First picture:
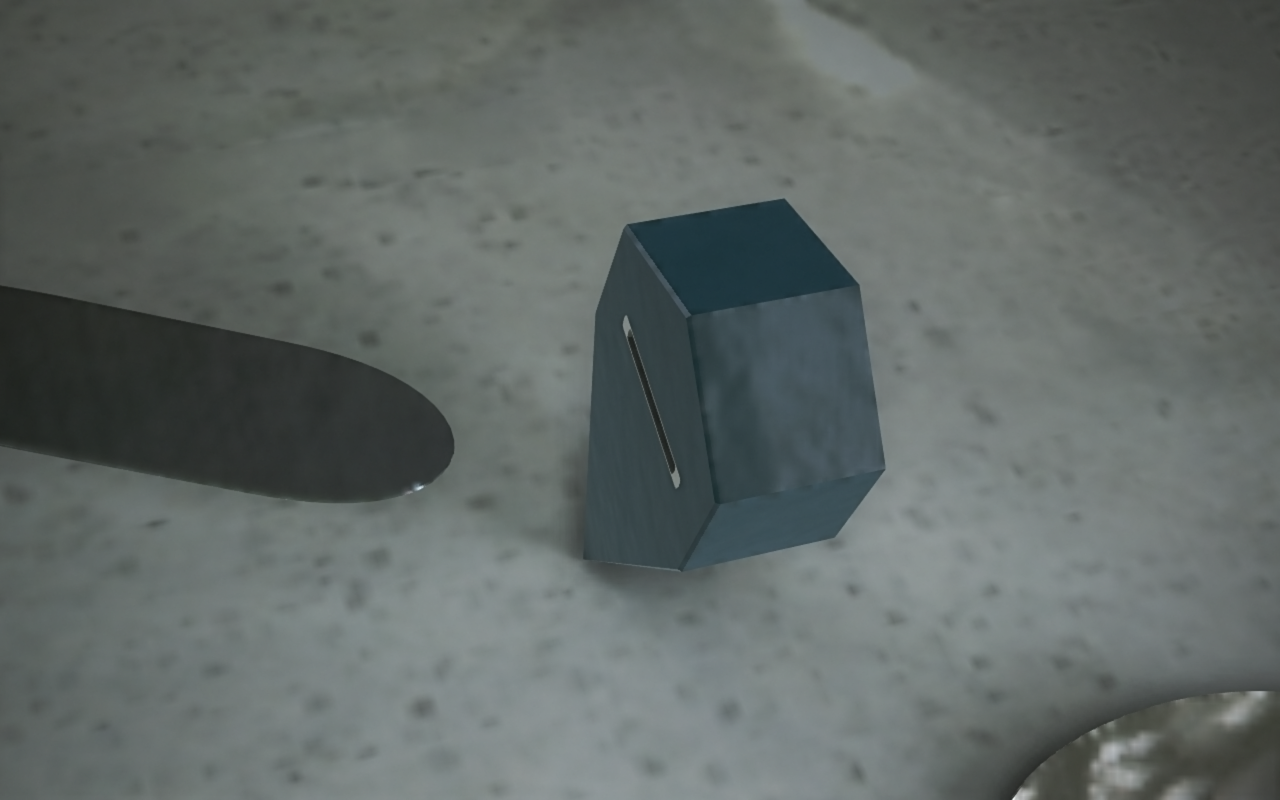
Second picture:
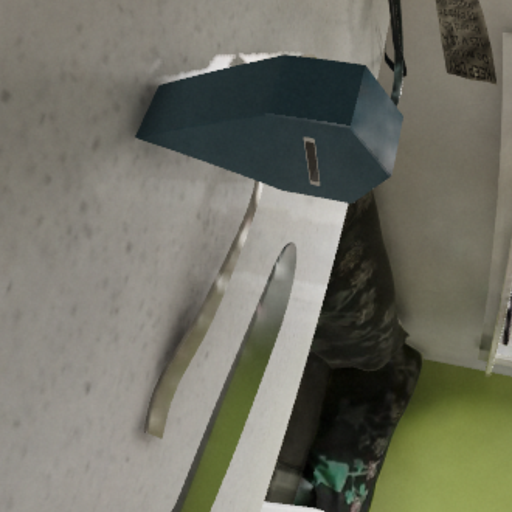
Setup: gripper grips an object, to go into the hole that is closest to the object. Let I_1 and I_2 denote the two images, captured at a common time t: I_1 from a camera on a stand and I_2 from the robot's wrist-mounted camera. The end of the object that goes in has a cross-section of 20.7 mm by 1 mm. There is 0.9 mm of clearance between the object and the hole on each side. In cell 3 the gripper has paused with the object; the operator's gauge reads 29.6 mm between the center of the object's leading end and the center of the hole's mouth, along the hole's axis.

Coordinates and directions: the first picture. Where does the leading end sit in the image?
x=453, y=452
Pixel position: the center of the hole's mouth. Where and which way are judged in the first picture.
x=650, y=400
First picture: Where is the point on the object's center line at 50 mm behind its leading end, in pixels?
x=79, y=376
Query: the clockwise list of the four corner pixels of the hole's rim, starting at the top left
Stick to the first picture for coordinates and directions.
x=630, y=327, x=676, y=467, x=671, y=476, x=626, y=336
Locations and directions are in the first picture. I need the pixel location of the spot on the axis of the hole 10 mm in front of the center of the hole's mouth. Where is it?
x=583, y=413
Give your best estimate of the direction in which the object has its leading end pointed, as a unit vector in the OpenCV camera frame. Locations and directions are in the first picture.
[0.97, 0.20, 0.14]
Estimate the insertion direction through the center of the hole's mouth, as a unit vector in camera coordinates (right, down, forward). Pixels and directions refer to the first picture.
[0.94, -0.18, 0.28]
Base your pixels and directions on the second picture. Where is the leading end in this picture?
x=295, y=250
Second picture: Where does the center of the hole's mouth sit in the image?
x=312, y=162
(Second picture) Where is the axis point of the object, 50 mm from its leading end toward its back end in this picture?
x=243, y=385
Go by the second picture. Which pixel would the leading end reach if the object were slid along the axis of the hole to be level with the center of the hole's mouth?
x=318, y=168
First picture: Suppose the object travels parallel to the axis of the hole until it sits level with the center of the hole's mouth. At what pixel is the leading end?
x=659, y=412
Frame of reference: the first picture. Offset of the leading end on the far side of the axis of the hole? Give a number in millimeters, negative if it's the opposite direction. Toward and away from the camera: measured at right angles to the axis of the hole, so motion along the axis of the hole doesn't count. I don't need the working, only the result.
-3
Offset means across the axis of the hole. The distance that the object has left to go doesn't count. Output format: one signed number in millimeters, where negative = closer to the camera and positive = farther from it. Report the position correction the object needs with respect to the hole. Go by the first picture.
3
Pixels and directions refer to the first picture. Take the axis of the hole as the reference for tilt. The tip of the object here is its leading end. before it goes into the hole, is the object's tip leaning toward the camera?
yes
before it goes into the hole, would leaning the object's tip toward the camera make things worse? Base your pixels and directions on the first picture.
yes
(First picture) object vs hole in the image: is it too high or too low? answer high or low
low
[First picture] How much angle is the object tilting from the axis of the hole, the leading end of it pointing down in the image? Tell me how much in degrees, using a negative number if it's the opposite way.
23
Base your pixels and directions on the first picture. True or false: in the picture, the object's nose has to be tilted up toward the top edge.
True
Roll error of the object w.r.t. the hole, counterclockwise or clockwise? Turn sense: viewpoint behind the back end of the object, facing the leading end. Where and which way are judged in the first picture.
Counterclockwise
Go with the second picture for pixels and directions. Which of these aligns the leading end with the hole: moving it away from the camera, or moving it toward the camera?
Toward
